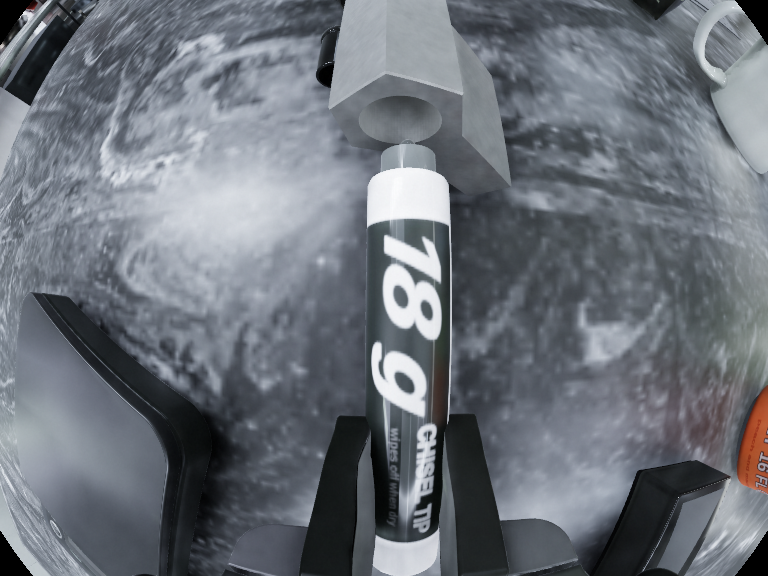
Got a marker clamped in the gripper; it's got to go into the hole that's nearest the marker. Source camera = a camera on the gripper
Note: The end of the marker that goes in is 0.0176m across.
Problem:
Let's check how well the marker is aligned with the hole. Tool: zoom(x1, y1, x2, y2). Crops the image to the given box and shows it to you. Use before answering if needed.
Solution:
zoom(180, 0, 620, 440)
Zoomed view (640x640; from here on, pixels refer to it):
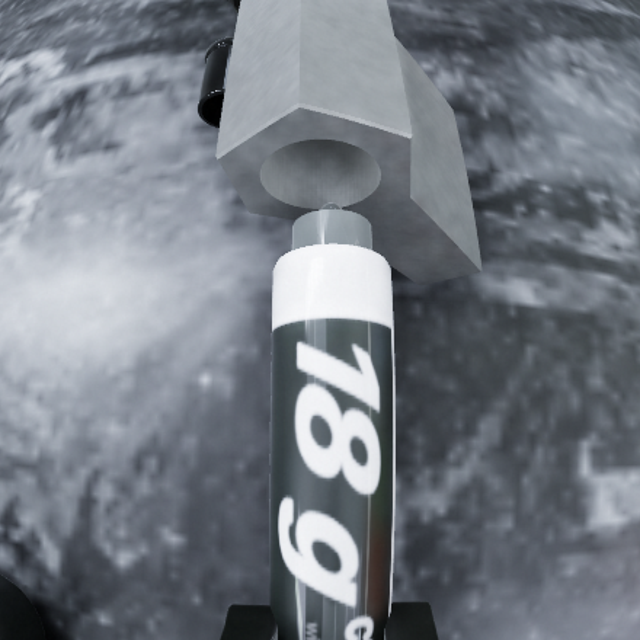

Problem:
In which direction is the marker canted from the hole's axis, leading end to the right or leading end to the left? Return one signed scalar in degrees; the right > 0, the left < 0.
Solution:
0

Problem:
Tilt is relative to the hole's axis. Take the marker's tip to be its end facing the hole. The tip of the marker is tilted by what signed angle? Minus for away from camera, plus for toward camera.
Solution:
+3°

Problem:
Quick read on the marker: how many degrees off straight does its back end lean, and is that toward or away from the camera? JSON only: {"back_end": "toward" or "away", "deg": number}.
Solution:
{"back_end": "away", "deg": 3}

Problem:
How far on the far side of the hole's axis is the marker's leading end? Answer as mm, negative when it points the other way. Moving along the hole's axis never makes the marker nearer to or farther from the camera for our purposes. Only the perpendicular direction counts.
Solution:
4

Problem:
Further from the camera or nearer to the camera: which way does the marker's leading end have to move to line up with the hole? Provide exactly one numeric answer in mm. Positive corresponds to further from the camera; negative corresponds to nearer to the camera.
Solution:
-4

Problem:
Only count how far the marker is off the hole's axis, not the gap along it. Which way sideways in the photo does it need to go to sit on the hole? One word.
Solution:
left

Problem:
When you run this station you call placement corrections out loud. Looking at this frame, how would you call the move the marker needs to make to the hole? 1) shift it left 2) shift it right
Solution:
1
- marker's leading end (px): (331, 204)
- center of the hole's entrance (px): (320, 177)
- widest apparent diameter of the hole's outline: 121 px
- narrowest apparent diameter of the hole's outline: 70 px
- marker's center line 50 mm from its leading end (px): (332, 531)
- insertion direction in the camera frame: [0.01, -0.99, 0.12]
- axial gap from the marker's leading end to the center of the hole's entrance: 3 mm
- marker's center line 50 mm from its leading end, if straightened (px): (331, 534)
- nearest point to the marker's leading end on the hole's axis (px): (320, 190)
